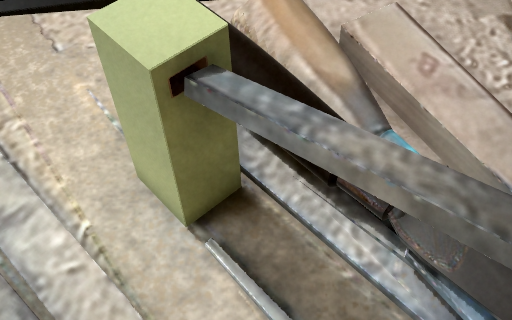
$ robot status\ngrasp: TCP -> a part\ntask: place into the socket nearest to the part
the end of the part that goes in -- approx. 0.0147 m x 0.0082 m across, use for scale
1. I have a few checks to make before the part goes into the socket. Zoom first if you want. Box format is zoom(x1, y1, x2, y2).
zoom(140, 10, 310, 180)
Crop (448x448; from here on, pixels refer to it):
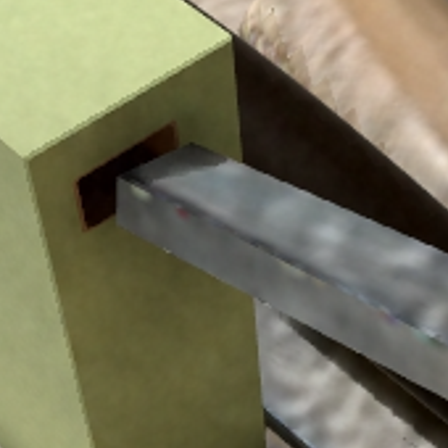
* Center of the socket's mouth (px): [129, 177]
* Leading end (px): [150, 181]
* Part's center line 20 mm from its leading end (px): [272, 240]
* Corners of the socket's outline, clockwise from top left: [76, 180], [172, 122], [179, 173], [86, 231]
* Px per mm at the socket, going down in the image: 7.6
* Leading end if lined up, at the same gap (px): [140, 186]
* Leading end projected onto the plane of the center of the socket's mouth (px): [139, 172]

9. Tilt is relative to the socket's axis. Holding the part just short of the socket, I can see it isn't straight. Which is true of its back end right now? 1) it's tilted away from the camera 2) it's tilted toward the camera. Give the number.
1

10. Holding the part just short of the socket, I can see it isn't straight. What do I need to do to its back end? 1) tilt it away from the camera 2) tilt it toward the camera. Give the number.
2

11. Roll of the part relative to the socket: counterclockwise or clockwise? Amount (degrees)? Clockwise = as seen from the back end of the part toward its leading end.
14° clockwise

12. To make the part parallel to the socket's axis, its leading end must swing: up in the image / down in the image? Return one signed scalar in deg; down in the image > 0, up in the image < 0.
-11

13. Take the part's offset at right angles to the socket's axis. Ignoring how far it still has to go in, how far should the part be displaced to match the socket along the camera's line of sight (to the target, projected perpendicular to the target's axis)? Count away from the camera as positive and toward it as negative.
-1.0 mm

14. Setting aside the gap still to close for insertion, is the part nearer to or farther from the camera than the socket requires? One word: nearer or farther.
farther
